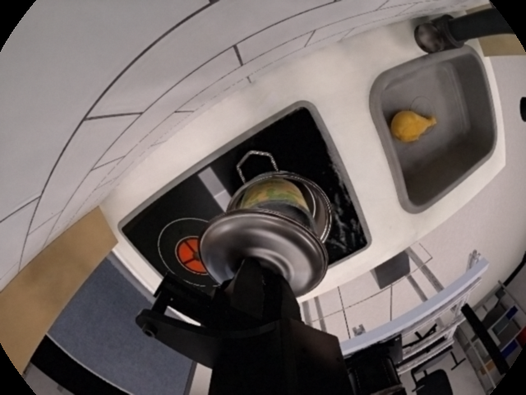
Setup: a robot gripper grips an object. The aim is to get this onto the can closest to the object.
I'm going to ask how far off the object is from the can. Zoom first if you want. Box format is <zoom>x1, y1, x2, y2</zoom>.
<zoom>150, 110, 360, 320</zoom>
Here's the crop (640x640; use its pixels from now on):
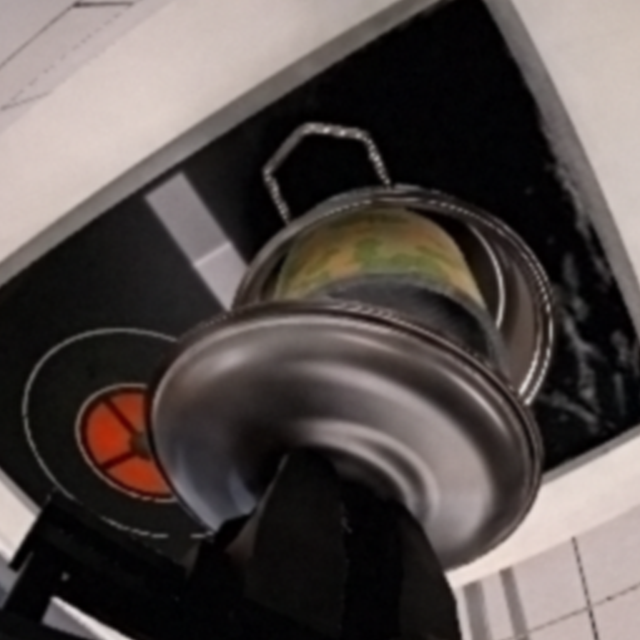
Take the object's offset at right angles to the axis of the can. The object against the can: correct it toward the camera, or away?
toward the camera
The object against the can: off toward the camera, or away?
away
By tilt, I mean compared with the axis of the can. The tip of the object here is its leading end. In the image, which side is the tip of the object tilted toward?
Right
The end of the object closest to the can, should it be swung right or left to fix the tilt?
It should be swung left.
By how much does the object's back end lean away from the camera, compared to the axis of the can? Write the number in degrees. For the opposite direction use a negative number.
+6
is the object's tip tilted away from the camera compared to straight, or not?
no
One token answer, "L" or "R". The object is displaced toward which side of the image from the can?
L
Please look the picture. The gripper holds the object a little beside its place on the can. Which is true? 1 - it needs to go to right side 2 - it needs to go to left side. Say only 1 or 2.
1
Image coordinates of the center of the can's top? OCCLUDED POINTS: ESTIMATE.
(383, 392)
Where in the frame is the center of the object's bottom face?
(335, 469)
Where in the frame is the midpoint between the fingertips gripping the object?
(322, 510)
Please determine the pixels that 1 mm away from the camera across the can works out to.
3.2
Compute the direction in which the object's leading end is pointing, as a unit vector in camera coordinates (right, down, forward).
[0.16, -0.49, 0.86]
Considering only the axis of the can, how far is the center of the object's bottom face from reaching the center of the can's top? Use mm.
27.0 mm
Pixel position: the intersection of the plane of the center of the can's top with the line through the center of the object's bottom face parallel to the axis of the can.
(337, 400)
